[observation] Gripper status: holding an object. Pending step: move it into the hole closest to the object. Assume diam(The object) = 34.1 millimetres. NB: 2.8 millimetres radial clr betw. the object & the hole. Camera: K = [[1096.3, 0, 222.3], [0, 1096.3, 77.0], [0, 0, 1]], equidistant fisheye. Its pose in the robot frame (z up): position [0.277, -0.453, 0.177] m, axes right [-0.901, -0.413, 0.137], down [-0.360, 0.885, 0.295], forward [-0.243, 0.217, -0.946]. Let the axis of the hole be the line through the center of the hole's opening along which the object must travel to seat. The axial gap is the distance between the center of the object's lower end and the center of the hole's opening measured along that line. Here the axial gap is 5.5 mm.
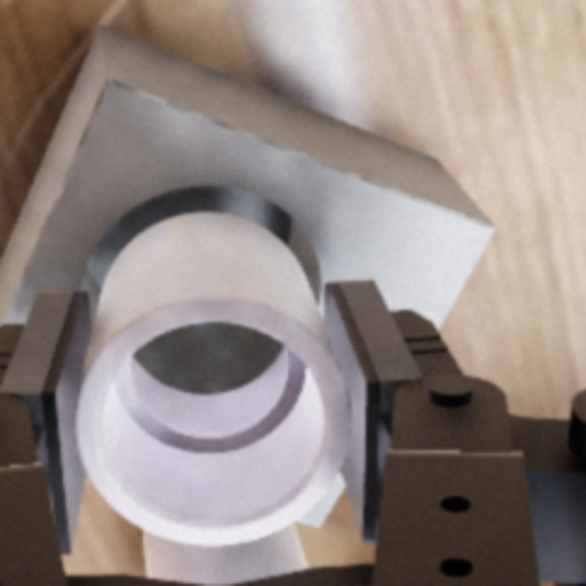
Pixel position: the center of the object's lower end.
(206, 313)
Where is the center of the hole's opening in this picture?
(202, 297)
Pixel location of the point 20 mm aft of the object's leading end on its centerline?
(209, 359)
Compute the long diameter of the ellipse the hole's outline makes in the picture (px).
241
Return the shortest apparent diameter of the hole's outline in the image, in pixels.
208
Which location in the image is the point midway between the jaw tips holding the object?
(209, 365)
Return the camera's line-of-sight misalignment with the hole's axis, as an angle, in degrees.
29.5
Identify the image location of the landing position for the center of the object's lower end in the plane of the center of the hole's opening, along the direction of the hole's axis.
(201, 297)
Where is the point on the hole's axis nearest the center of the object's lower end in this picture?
(207, 313)
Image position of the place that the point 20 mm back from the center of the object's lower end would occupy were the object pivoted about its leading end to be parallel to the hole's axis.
(223, 381)
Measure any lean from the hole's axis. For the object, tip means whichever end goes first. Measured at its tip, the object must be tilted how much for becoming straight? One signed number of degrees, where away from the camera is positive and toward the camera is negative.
-11.8°
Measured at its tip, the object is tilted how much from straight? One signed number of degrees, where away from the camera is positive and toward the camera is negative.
+11.8°
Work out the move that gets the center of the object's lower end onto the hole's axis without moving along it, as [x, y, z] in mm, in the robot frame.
[-0.1, -0.1, 0.0]
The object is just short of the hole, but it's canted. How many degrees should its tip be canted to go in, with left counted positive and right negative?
+3.3°
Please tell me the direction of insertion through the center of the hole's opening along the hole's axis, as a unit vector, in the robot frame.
[0.00, 0.00, -1.00]
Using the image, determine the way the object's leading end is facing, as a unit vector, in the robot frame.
[-0.17, 0.13, -0.98]
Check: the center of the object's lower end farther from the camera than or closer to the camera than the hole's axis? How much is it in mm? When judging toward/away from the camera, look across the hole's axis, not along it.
0.0 mm
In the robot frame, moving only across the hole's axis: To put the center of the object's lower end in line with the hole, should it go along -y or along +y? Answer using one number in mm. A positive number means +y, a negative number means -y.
-0.1
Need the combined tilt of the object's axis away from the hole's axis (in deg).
12.3
